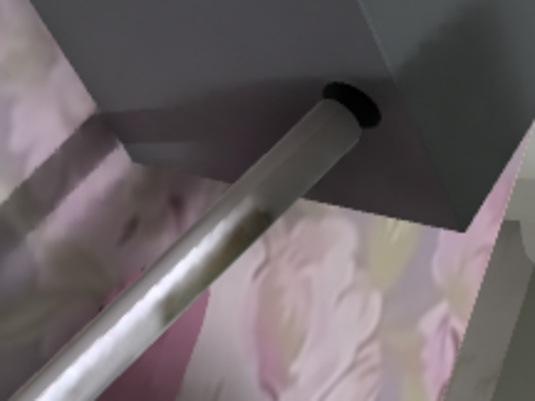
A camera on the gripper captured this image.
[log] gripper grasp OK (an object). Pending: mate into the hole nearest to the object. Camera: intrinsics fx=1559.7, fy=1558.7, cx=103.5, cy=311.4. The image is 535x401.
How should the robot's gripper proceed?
Swing the object's rear end 10.6° to the right, pivoting on its leading end. Move the object 2 mm toward the viewer. Then guide it straight in.

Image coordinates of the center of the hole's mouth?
(351, 105)

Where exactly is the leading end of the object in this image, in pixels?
(340, 120)

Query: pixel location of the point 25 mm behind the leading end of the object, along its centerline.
(227, 229)

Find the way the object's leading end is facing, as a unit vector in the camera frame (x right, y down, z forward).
[0.69, -0.66, 0.32]

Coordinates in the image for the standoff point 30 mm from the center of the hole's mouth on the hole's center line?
(245, 262)

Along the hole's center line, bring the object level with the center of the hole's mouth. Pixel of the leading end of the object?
(346, 110)

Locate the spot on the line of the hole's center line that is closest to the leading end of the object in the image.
(345, 114)
